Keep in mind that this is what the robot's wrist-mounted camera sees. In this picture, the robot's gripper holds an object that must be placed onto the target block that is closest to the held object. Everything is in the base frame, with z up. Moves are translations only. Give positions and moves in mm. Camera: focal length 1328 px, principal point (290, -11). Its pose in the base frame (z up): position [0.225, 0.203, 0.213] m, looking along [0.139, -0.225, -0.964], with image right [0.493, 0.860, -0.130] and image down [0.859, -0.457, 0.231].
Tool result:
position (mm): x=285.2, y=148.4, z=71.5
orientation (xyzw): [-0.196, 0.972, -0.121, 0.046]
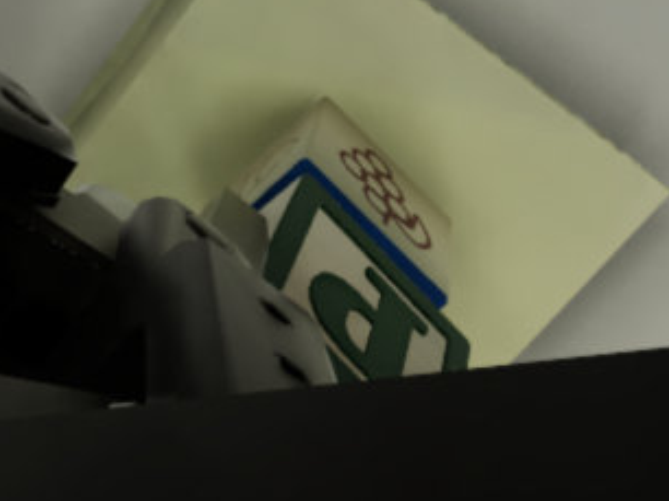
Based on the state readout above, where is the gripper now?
x=285.2, y=148.4, z=71.5
